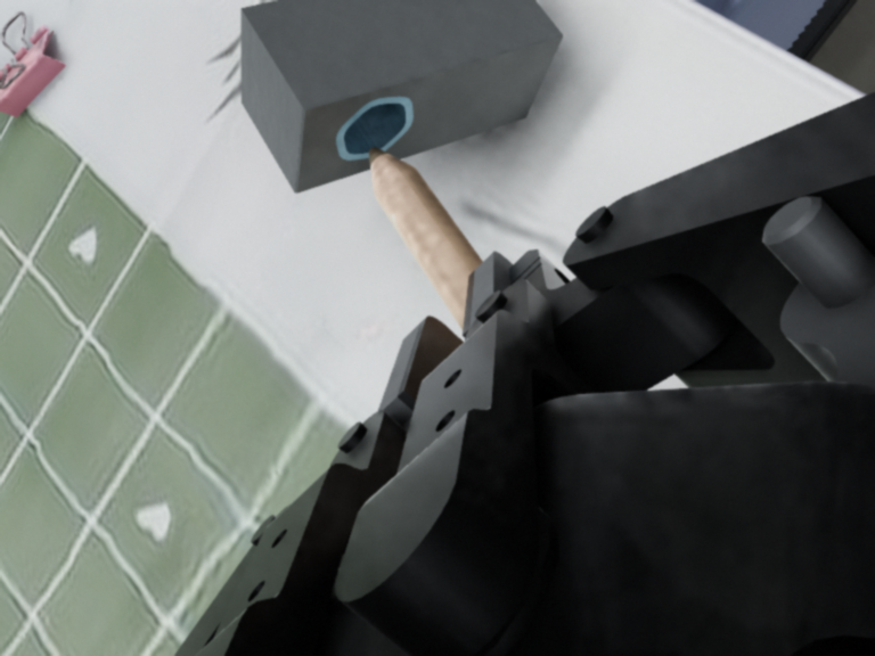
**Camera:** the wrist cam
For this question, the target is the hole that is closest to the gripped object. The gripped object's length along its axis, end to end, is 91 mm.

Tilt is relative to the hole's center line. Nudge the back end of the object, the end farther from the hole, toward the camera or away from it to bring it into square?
Away from it
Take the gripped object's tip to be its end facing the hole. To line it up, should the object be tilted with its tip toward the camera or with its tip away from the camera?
Tilt it 13° with its tip toward the camera.
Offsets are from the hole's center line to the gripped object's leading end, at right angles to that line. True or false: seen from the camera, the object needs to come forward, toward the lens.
True
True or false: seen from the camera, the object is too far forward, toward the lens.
False
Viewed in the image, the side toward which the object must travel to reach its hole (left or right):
Right
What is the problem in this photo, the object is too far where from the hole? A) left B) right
A
